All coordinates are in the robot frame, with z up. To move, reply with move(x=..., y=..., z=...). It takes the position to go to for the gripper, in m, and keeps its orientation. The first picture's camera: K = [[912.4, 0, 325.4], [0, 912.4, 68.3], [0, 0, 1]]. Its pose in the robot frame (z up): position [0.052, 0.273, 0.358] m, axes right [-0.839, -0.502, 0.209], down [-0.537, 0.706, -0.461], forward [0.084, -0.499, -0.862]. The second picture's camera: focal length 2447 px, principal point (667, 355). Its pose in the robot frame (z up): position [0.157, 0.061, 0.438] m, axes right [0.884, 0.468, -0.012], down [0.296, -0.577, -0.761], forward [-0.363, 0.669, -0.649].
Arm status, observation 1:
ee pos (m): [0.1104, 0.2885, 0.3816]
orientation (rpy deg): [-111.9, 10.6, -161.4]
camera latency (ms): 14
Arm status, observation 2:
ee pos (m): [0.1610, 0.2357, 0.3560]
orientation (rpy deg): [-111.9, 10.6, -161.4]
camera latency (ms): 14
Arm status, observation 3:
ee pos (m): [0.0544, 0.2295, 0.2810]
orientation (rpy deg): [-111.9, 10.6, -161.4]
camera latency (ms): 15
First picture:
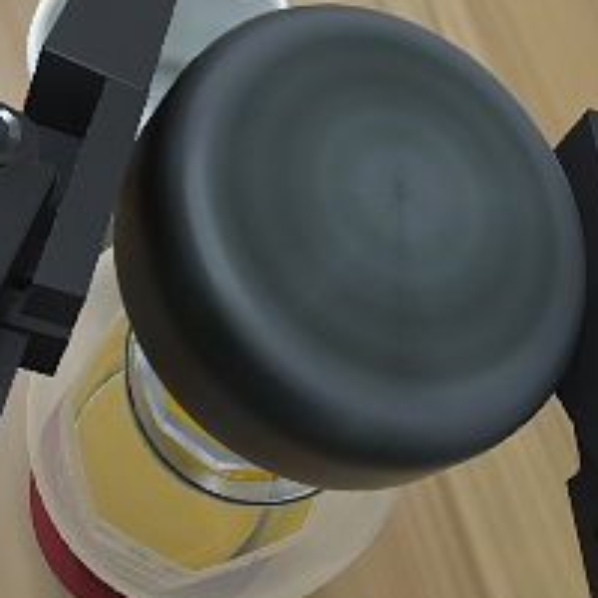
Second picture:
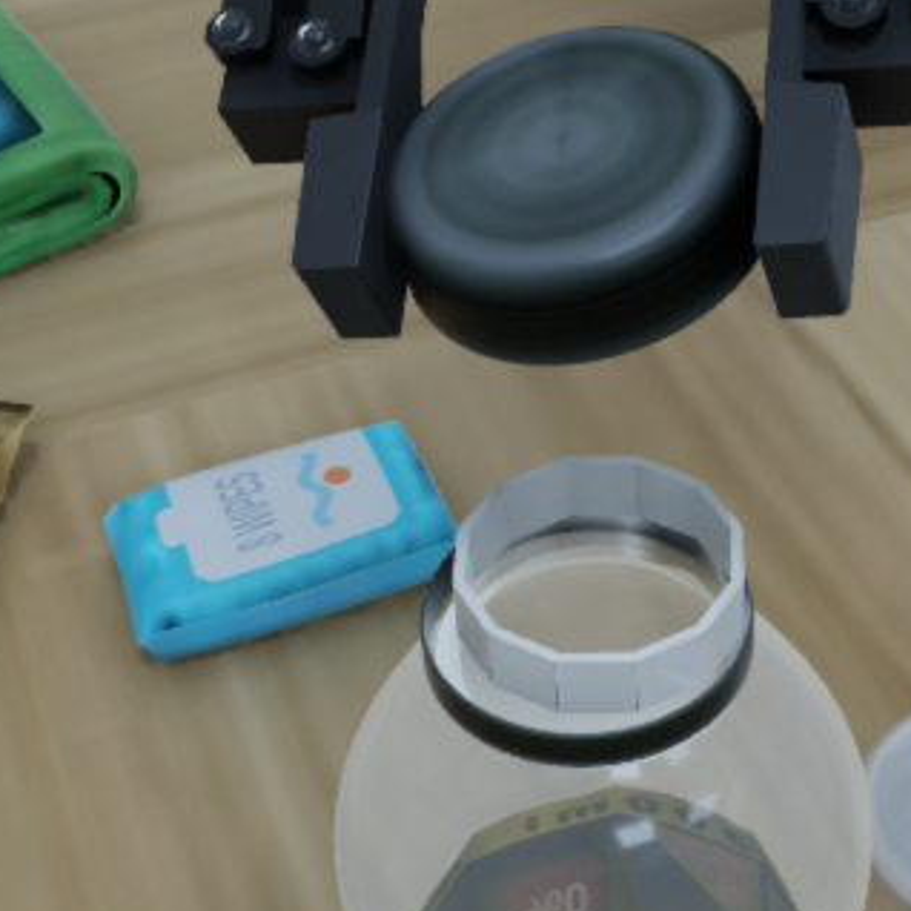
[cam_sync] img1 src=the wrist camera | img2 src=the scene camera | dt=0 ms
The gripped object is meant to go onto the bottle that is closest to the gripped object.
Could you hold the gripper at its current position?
move(x=0.0544, y=0.2295, z=0.2810)
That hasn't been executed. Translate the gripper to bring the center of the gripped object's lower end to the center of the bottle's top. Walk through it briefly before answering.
Now at [0.0544, 0.2295, 0.2810]
Move by [0.0006, -0.0028, -0.0474]
x: 0.0544 + 0.0006 = 0.0550
y: 0.2295 - 0.0028 = 0.2267
z: 0.2810 - 0.0474 = 0.2336
So: move(x=0.0550, y=0.2267, z=0.2336)
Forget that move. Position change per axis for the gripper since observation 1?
[-0.0560, -0.0590, -0.1006]
